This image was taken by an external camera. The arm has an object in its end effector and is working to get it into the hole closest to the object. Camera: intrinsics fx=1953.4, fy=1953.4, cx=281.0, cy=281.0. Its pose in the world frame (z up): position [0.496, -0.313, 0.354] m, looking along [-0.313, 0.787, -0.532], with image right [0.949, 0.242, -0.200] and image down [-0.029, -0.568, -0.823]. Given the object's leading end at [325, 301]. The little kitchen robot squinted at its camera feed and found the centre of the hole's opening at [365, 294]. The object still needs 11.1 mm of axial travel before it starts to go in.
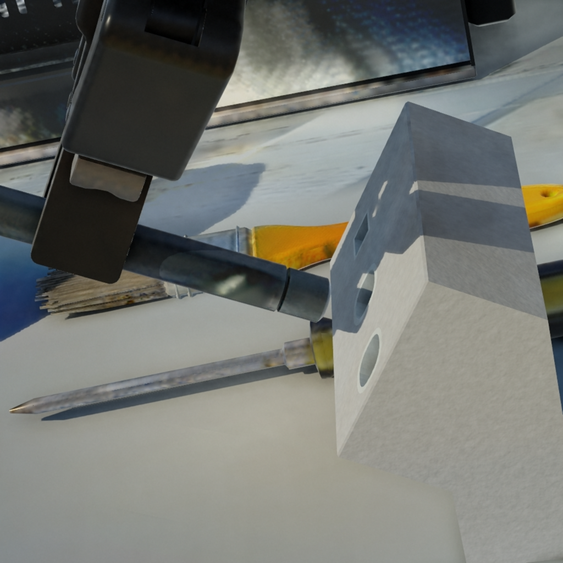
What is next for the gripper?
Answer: Swing the object's tail end 2° up in the image, pivoting on its leading end. Move the object 4.7 mm up in the image and 8.3 mm away from the camera. Then slide it straight in.
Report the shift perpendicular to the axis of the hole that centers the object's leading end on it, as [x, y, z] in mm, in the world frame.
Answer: [-2.5, 9.2, -0.2]
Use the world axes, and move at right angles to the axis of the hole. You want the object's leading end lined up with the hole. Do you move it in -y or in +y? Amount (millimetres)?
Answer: +y, 9.2 mm
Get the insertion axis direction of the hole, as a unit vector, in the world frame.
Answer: [0.82, 0.21, -0.54]
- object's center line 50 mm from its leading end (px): [133, 247]
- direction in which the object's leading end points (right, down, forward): [0.95, 0.26, 0.17]
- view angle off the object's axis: 79°
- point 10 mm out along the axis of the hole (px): [328, 282]
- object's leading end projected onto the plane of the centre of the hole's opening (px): [366, 314]
